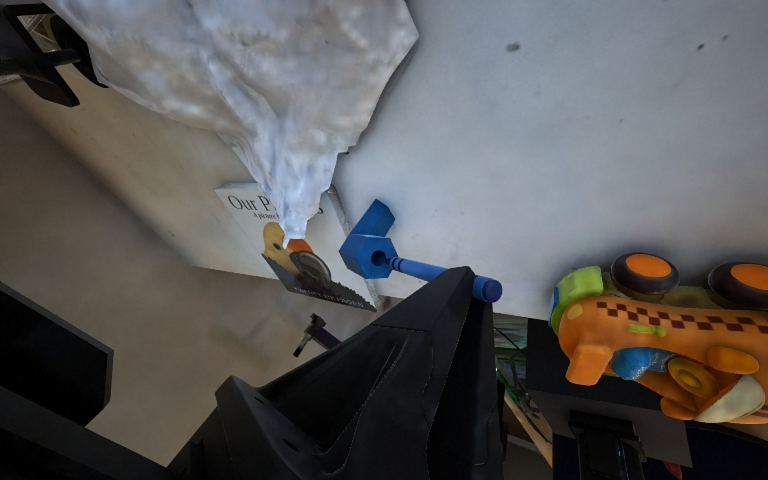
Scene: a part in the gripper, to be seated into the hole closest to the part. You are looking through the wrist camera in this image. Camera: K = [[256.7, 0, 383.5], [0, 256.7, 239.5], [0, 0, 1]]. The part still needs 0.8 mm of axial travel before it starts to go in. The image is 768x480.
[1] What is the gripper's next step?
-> Swing the part's back end 3° away from the camera, pivoting on its leading end. Shift the part 5.8 mm toward the camera. Then guide it straight in.
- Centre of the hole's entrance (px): (378, 258)
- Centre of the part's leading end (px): (387, 261)
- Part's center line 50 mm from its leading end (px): (432, 273)
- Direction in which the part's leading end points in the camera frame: [-0.39, -0.04, 0.92]
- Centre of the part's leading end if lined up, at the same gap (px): (379, 258)
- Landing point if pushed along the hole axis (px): (386, 260)
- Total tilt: 4°
